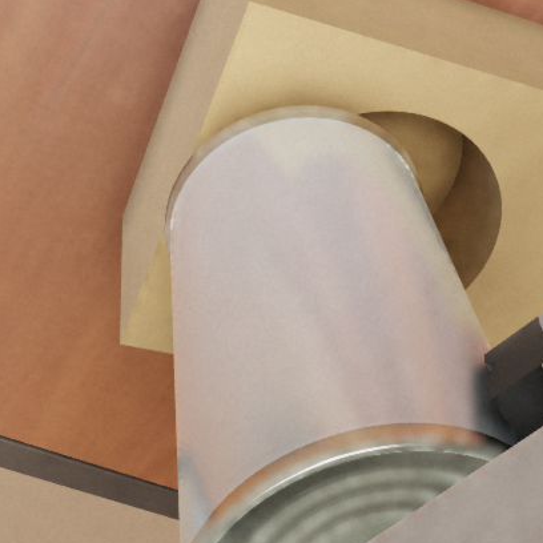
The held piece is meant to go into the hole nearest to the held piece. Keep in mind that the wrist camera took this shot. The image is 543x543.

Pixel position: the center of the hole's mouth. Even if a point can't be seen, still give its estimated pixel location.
[373, 229]
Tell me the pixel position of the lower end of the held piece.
[296, 218]
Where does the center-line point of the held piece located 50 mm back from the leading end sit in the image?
[335, 388]
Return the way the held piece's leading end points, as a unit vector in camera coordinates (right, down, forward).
[-0.17, -0.43, 0.89]
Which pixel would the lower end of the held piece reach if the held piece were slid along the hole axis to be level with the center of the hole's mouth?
[292, 203]
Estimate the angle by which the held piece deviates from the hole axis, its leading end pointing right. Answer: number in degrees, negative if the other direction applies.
0.6
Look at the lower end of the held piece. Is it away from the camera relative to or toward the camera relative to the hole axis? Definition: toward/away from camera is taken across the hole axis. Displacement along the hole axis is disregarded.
Toward
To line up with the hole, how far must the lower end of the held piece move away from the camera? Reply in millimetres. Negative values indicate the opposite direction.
13
